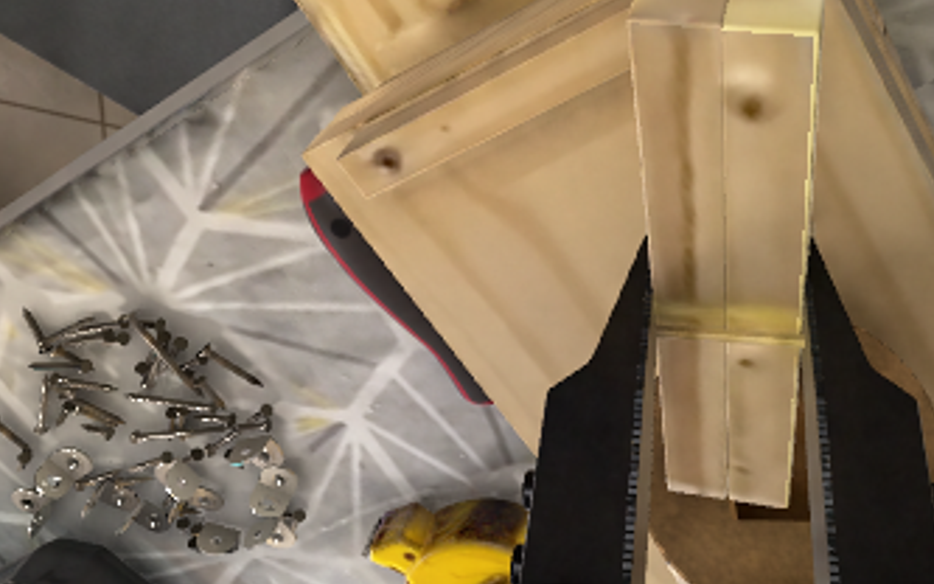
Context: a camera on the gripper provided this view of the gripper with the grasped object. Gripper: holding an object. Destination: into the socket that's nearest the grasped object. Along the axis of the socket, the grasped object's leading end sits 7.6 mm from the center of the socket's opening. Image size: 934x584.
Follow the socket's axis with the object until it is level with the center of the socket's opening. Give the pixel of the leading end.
(732, 451)

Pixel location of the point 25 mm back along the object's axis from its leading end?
(729, 368)

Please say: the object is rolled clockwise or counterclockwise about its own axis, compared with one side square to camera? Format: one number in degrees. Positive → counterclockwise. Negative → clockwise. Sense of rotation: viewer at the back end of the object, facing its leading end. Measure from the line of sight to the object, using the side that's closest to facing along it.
-7.5

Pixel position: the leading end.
(729, 439)

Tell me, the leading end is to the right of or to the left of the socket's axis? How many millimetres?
10.8 mm left

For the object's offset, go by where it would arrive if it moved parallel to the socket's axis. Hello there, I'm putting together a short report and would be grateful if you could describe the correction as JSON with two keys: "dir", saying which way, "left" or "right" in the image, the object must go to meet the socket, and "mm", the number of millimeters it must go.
{"dir": "right", "mm": 10.8}

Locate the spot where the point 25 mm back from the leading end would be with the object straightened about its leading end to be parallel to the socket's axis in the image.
(717, 393)

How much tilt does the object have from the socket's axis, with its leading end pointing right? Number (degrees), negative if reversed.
-6.7

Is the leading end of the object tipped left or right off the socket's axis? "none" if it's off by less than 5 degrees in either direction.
left

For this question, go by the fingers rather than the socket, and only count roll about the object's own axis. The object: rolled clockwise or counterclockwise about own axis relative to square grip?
clockwise

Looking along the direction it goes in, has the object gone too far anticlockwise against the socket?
No

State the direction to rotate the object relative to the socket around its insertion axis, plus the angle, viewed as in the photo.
counterclockwise, 7.0°

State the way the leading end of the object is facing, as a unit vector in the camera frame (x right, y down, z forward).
[0.06, 0.75, 0.66]

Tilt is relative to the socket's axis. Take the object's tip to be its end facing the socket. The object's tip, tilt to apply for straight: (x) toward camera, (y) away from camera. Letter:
y

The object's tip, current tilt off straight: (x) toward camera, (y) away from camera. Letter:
x

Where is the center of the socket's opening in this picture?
(785, 450)

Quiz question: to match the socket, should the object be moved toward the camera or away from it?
Toward it

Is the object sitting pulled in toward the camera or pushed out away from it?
Pushed out away from the camera, 1.7 mm.

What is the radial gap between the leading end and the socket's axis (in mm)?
10.9
